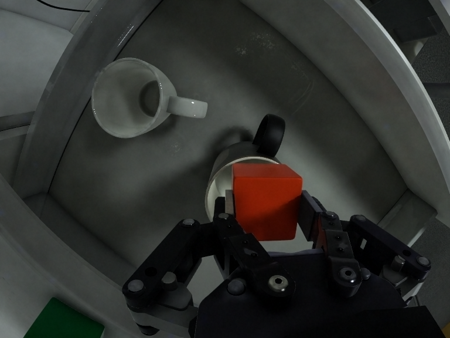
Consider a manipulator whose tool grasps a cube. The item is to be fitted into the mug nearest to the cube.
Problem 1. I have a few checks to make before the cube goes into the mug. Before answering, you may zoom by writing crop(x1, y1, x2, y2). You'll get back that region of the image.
crop(180, 90, 370, 280)
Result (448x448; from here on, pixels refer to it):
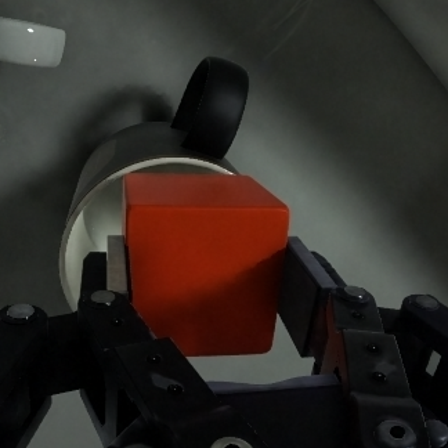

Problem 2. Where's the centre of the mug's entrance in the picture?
(170, 267)

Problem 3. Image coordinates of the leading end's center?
(184, 236)

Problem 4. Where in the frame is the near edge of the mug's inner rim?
(141, 167)

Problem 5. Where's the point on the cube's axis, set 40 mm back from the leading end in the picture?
(201, 275)

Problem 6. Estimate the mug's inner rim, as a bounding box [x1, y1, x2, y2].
[65, 164, 273, 354]

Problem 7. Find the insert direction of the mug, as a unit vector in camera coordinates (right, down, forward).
[0.01, -0.28, 0.96]

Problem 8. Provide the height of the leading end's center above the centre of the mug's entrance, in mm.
3.2 mm

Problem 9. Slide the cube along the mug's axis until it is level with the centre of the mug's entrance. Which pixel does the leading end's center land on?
(183, 233)

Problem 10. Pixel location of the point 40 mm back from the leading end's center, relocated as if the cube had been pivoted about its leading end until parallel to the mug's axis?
(199, 283)

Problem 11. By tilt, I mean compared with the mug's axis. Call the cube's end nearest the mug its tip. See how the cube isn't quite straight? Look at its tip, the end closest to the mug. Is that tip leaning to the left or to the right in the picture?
Left

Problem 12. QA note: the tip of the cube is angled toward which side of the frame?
Left

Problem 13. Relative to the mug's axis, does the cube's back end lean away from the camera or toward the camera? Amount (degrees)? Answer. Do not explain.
toward, 4 degrees

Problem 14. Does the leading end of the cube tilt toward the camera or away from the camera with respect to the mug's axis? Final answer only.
away

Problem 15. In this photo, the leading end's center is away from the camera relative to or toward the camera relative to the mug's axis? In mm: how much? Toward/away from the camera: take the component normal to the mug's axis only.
toward, 12.6 mm
